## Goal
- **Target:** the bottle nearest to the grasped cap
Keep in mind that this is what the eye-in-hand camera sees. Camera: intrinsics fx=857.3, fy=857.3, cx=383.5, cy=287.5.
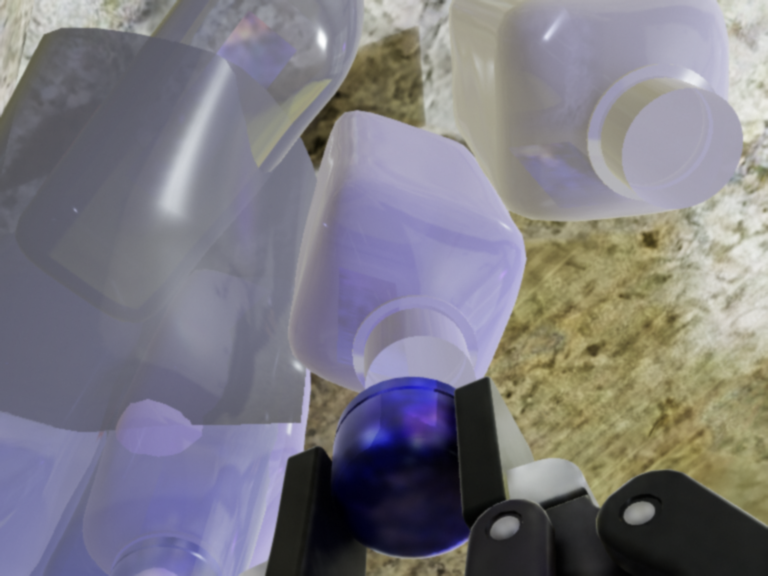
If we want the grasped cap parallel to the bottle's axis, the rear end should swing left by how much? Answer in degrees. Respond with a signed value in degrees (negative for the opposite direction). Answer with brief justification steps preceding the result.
Leading end at (411, 440)
10 mm back along its center line: (411, 472)
If it were straight, that would be at (414, 468)
The difference has a component of 3.6 px left
At about 5.24 px/mm, that's 3.6 / 5.24 = 0.7 mm
Its rear end leans asin(0.7 / 10) = 4° that way, so its leading end points right
So: -4
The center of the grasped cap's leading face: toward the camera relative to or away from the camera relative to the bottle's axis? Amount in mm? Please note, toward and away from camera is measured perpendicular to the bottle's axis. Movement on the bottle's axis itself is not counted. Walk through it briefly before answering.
Leading end at (411, 440), bottle at (420, 386)
Gap along the axis ≈ 28.1 mm
Pushed straight on, it lands at (403, 376)
Its miss has a component of 12.4 px toward the camera
Scale that way ≈ 3.82 px/mm
Offset = 12.4 / 3.82 = 3.2 mm
So: toward, 3.2 mm
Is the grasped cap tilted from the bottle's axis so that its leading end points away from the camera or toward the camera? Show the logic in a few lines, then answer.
If it were straight, the grasped cap would be seen about 32° from end-on
It's seen about 37° from end-on
Its rear end leans 37 - 32 = 5° away from the camera, so its leading end points toward the camera
So: toward
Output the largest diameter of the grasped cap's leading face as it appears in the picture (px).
153 px
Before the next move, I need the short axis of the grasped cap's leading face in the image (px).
124 px
